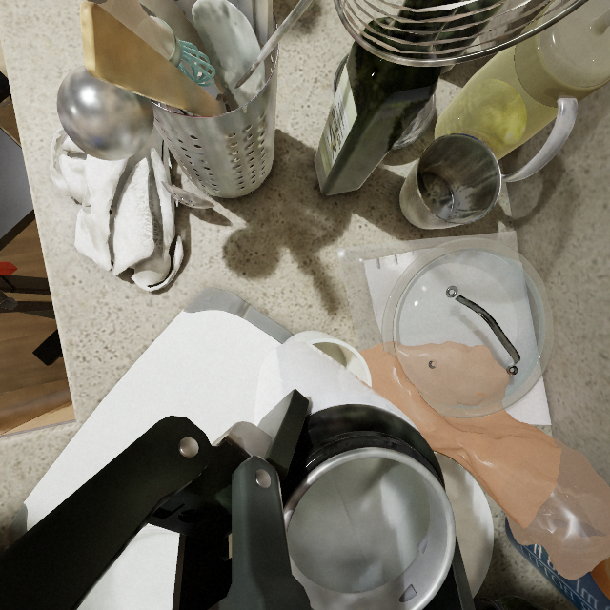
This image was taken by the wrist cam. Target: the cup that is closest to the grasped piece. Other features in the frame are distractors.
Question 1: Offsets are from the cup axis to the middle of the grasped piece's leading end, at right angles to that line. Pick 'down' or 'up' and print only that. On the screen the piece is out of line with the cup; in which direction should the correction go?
down
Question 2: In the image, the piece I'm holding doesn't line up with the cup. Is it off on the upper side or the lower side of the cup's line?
upper
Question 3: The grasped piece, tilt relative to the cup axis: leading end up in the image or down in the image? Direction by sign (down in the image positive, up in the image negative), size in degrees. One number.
0
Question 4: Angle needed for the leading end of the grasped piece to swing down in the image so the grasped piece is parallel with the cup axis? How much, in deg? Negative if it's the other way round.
0
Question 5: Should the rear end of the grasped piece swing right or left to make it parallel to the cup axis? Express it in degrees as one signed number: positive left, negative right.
1
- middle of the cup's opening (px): (325, 386)
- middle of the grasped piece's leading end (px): (295, 377)
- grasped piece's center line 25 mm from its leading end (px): (298, 384)
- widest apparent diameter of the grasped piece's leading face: 74 px
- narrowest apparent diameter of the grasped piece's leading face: 72 px
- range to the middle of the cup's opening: 33.0 cm
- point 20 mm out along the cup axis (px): (329, 391)
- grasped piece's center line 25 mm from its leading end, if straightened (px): (298, 384)
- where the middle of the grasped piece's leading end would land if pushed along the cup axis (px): (295, 377)
